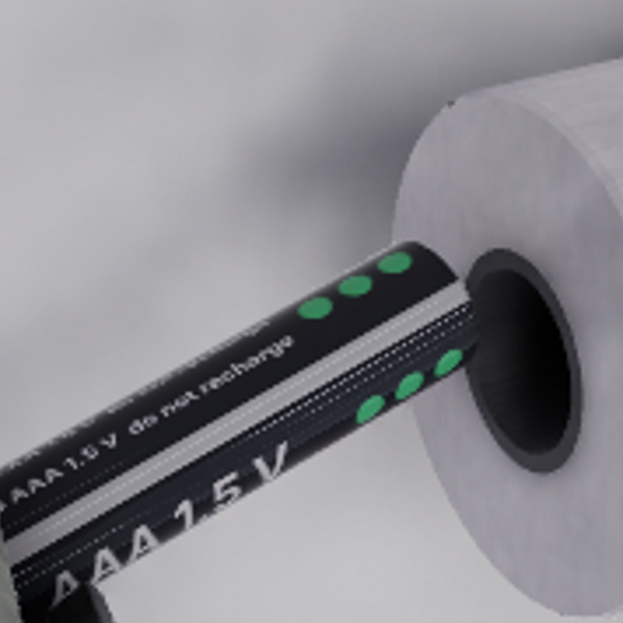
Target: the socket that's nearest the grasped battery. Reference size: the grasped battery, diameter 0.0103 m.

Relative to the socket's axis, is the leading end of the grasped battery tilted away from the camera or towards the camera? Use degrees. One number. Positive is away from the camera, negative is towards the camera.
0.7
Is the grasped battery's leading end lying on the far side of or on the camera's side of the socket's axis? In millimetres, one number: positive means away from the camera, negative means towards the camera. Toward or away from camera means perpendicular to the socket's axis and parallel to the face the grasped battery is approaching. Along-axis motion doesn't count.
-1.5
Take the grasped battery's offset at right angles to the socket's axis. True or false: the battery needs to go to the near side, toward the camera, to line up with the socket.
False
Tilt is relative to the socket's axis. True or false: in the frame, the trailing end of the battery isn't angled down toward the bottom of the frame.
False
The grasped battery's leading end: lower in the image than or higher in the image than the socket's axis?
higher
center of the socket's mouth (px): (518, 362)
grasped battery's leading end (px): (439, 299)
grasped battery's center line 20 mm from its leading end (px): (215, 429)
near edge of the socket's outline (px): (566, 351)
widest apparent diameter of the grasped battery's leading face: 141 px
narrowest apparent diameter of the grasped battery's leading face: 65 px
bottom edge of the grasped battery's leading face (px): (470, 361)
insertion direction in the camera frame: [0.93, -0.26, 0.27]
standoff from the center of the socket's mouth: 5.8 mm
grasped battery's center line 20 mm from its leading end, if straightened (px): (188, 362)
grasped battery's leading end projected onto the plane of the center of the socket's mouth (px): (508, 282)
